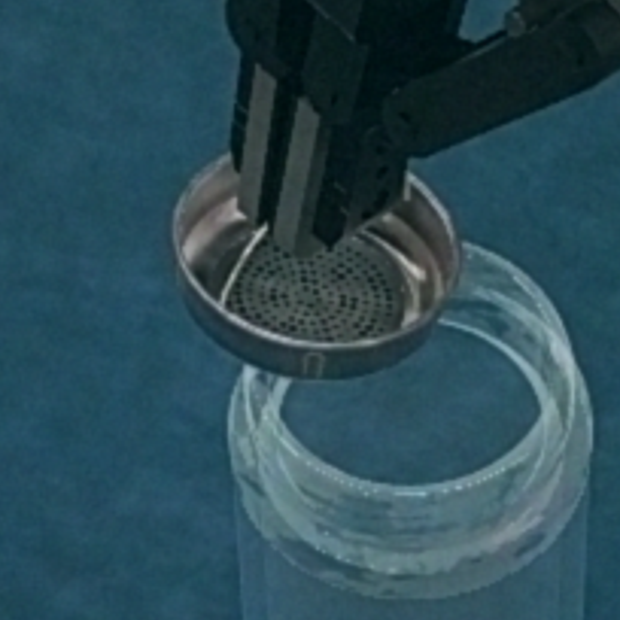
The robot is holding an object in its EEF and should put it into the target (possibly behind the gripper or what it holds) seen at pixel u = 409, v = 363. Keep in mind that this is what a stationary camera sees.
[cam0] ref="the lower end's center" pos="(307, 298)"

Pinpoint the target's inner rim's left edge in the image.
(264, 366)

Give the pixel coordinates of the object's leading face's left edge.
(186, 288)

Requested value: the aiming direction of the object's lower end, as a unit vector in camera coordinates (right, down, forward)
[-0.13, 0.66, 0.74]

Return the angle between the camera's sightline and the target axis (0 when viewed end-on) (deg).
34.3°

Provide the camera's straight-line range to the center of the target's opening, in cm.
83.2 cm

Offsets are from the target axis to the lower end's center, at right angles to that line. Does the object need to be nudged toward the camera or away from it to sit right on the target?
Toward it

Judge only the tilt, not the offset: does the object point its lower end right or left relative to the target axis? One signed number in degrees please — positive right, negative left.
-8.4

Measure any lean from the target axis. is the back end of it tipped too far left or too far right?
right

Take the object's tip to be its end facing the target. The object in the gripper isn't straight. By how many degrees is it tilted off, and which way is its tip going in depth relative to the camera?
8.3°, tip toward the camera

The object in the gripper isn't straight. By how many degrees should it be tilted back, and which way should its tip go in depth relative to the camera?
8.3°, tip away from the camera
